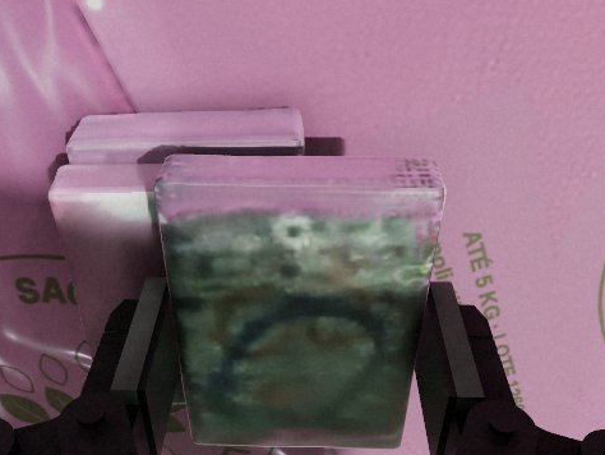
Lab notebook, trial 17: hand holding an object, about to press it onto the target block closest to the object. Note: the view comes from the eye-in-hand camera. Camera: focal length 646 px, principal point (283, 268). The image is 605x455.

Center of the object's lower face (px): (298, 300)
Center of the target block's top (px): (197, 312)
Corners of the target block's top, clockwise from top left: (42, 194), (318, 184), (314, 401), (103, 410)
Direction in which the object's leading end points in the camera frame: [0.03, -0.62, 0.79]
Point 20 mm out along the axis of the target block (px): (191, 370)
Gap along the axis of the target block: 3.8 mm
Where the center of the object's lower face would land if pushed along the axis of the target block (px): (297, 290)
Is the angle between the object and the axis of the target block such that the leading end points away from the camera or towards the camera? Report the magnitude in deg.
Towards, 1°
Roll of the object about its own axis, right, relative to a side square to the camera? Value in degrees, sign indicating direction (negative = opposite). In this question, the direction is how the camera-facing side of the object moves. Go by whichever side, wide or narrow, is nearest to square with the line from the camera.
0
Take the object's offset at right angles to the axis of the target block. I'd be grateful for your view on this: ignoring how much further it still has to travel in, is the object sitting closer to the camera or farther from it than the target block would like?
closer
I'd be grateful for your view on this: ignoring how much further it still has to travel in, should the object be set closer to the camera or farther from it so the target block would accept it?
farther
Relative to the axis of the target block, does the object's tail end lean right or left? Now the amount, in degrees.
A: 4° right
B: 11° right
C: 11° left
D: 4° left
D
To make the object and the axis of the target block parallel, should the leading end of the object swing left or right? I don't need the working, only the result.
Left
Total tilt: 4°
